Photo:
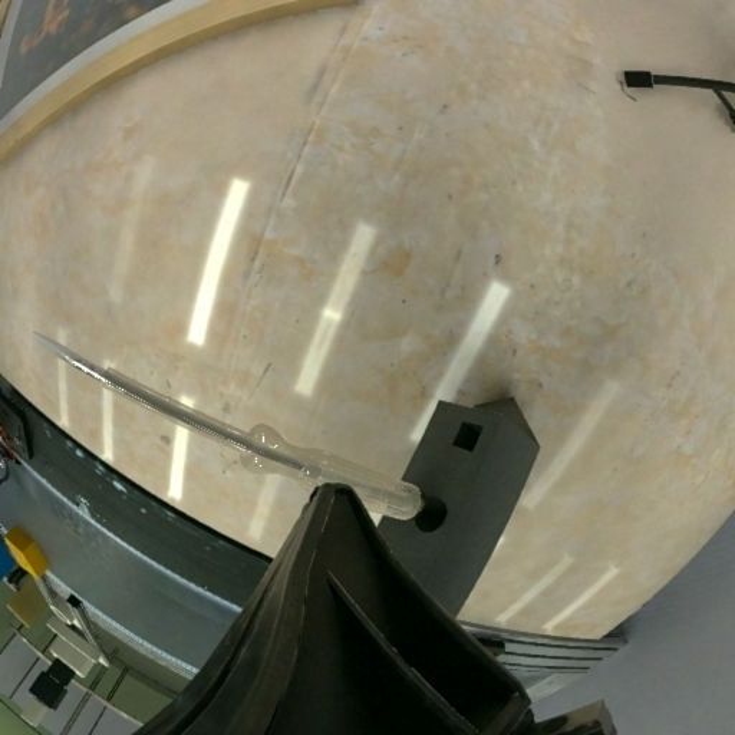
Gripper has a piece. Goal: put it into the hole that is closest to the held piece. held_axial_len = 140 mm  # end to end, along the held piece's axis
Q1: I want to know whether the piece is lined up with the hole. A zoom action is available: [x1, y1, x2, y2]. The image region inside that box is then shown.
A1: [330, 440, 500, 610]
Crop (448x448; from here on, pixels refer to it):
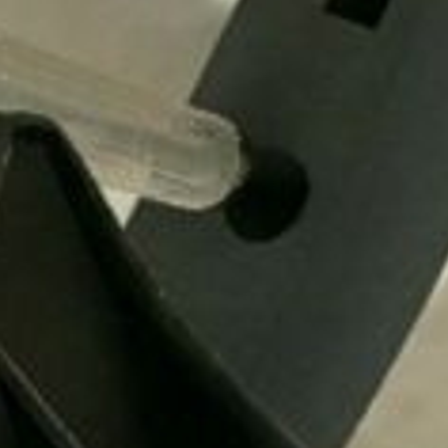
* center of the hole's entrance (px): (265, 193)
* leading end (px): (227, 169)
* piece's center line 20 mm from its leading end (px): (139, 142)
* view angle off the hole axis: 38°
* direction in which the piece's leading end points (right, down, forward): [0.69, 0.45, 0.56]
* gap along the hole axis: 6 mm
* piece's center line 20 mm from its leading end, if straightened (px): (138, 137)
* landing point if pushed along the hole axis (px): (248, 177)
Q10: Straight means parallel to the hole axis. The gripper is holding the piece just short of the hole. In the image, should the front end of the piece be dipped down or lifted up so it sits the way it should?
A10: down
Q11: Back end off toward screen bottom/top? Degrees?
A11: Toward screen bottom, 2°
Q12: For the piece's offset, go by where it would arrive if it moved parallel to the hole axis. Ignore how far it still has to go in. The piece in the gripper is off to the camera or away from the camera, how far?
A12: Away from the camera, 4 mm.
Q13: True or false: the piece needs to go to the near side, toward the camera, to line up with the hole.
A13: True
